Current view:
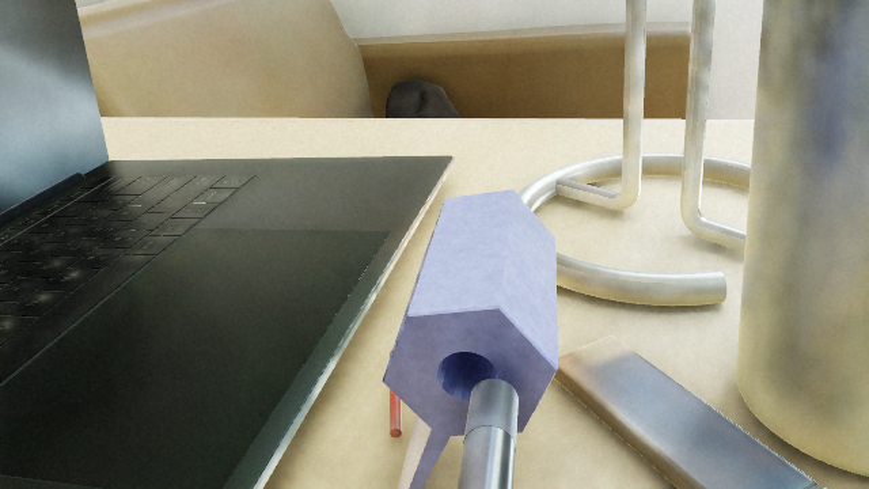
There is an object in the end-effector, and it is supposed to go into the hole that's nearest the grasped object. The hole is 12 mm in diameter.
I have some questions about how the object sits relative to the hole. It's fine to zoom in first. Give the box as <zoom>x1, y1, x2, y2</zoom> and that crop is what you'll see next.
<zoom>370, 279, 580, 489</zoom>
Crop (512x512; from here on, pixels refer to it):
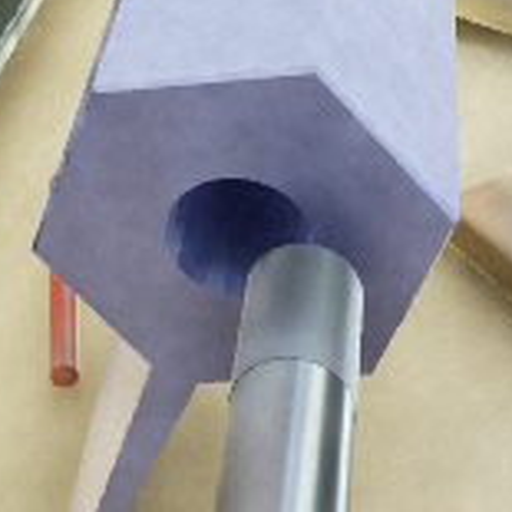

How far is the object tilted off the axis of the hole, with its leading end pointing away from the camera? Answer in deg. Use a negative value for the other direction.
6

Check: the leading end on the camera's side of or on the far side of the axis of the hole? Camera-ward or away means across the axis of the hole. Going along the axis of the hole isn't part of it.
Far side

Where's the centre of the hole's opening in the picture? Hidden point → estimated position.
(238, 238)

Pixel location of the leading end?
(304, 285)

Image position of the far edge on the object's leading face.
(298, 332)

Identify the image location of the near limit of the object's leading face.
(312, 236)

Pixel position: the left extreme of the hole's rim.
(164, 227)

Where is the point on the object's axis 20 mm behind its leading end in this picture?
(287, 454)

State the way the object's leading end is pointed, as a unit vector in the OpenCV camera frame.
[0.14, -0.38, 0.92]

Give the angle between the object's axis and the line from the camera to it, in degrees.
35°

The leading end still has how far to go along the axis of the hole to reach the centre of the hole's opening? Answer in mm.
2.4 mm

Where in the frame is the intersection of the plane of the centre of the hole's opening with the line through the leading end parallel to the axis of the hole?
(307, 265)

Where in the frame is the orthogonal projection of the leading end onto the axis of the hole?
(235, 258)

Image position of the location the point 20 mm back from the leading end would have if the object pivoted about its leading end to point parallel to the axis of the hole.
(284, 476)
